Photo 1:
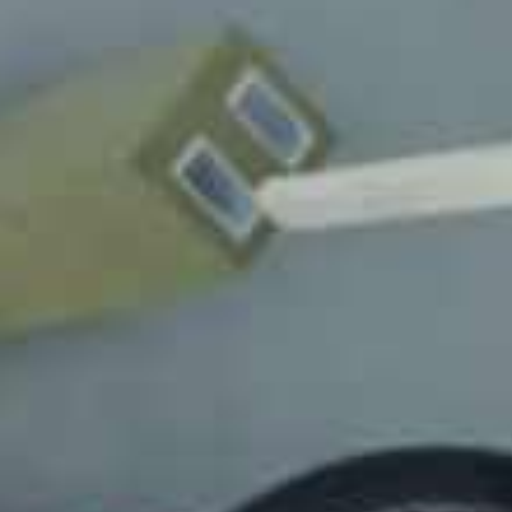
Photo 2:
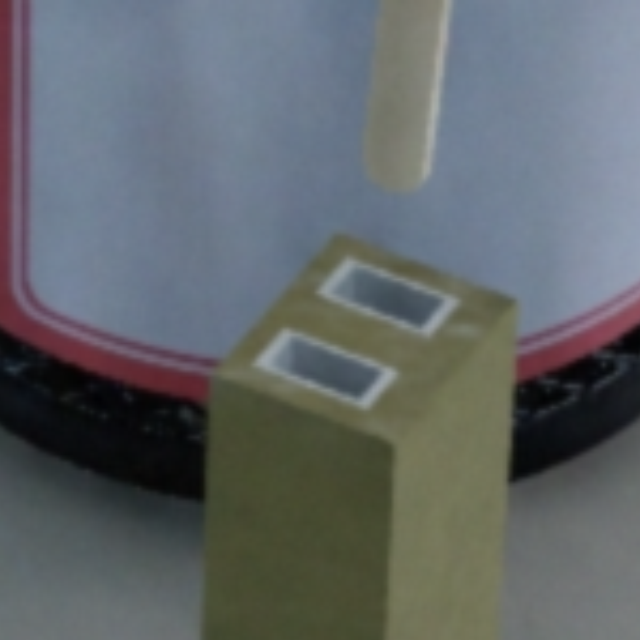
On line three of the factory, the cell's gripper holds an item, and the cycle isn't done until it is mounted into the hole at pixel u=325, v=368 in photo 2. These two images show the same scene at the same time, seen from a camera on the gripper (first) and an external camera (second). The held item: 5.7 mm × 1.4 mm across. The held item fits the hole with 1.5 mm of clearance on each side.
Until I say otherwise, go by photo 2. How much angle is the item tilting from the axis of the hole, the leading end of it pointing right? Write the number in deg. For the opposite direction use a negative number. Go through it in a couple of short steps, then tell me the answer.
Leading end at [392, 189]
10 mm back along its center line: [405, 86]
If it were straight, that would be at [397, 93]
The difference has a component of 7.3 px right
At about 12.21 px/mm, that's 7.3 / 12.21 = 0.6 mm
Its back end leans asin(0.6 / 10) = 3° that way, so its leading end points left
So: -3

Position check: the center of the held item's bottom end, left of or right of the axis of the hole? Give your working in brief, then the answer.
Leading end at [392, 189], hole at [325, 368]
Gap along the axis ≈ 8.6 mm
Pushed straight in, it lands at [389, 270]
Its miss has a component of 58.7 px right
Scale that way ≈ 12.06 px/mm
Offset = 58.7 / 12.06 = 4.9 mm
So: right

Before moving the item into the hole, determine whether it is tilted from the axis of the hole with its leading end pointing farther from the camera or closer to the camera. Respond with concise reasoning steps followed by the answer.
If it were straight, the item would be seen about 51° from end-on
It's seen about 58° from end-on
Its back end leans 58 - 51 = 7° farther from the camera, so its leading end points closer to the camera
So: closer

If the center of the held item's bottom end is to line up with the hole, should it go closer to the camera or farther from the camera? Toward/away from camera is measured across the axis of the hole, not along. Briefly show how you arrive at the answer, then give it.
Photo 2: leading end at [392, 189], hole at [325, 368]
Photo 1: leading end at [266, 206], hole at [271, 119]
Let g be the gap along the axis, d the offset away from photo 2's camera, and s the offset to the right in photo 2
s ≈ 4.9 mm
In photo 2 it looks 15.0 mm out along the axis: 0.76 g + 0.64 d = 15.0
In photo 1 it looks -3.2 mm out along the axis: 0.63 g - 0.42 d - 0.65 s = -3.2
Solving: g = 8.7 mm, d = 13.1 mm
So: closer
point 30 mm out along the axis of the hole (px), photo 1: [461, 60]
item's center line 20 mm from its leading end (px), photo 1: [383, 190]
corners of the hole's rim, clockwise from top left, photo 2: [292, 335], [385, 371], [359, 400], [266, 365]
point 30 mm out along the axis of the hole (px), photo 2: [337, 79]
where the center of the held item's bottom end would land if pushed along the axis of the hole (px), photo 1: [215, 220]
